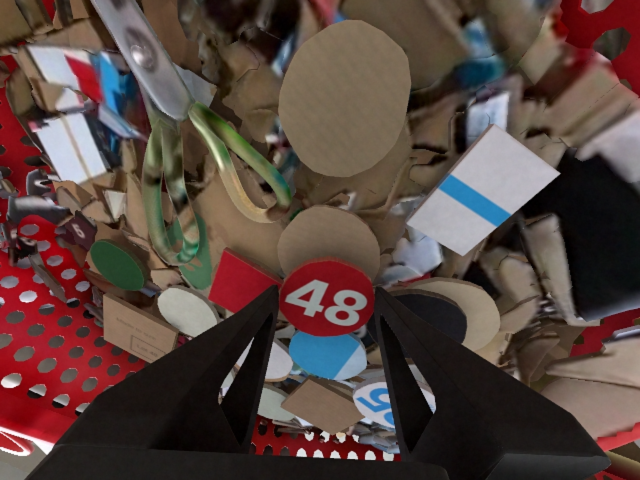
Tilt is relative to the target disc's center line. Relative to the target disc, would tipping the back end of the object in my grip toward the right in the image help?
No
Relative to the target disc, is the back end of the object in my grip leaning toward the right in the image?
Yes
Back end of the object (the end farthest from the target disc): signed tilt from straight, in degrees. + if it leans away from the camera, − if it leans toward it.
-2°
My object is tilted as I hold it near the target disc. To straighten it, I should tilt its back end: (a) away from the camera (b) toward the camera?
a
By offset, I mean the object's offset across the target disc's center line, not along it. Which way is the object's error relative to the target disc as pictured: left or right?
Right
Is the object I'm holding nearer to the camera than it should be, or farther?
It's farther than it should be.
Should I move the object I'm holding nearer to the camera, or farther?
I should move it nearer.
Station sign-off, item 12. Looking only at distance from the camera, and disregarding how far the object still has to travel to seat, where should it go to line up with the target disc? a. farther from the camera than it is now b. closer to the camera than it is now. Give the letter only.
b
